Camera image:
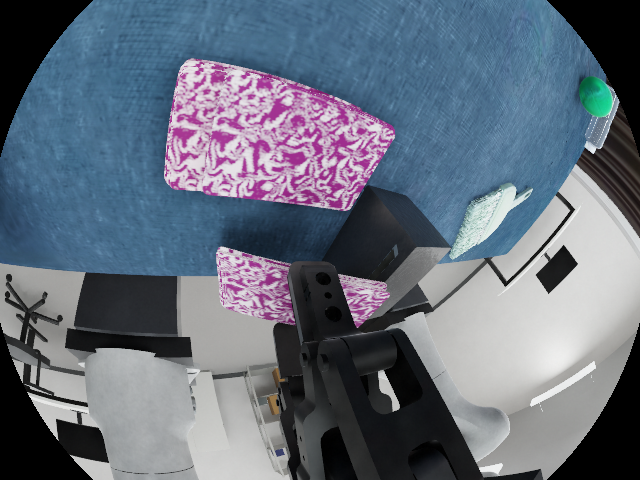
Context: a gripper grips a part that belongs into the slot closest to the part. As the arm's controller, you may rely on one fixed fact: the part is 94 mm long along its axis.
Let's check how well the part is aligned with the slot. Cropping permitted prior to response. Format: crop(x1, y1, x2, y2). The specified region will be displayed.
crop(180, 150, 470, 440)
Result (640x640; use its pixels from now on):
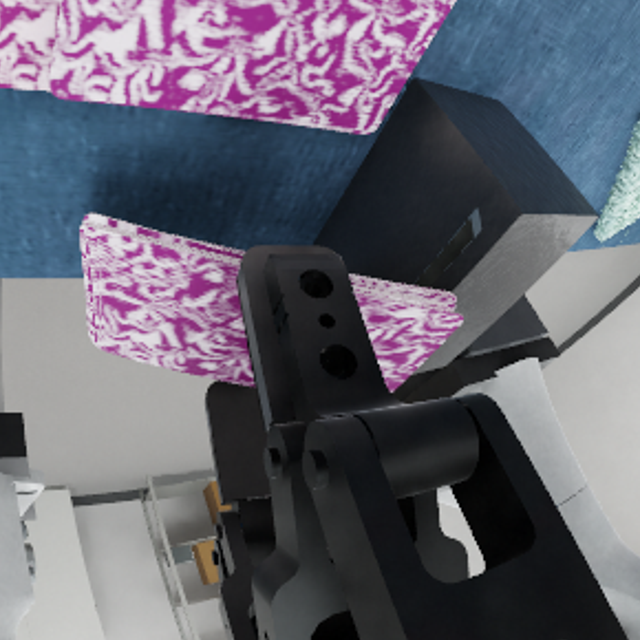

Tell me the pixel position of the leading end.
[420, 362]

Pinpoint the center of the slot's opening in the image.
[414, 294]

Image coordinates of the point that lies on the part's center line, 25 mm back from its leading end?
[335, 349]

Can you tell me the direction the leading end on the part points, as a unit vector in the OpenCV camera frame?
[0.96, 0.23, 0.15]

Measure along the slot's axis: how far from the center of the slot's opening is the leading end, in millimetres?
3.3 mm

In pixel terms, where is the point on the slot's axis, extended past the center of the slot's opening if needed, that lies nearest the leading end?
[406, 295]

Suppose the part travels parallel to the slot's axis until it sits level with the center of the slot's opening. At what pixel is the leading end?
[428, 360]

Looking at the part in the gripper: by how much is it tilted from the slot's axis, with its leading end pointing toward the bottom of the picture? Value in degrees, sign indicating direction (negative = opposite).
17

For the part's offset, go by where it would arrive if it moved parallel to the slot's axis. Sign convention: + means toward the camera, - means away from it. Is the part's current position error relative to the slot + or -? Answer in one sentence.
The error is +.

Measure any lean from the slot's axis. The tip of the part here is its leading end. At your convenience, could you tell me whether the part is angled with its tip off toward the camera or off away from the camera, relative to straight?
Toward

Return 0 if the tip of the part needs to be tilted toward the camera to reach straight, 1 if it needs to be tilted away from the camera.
1
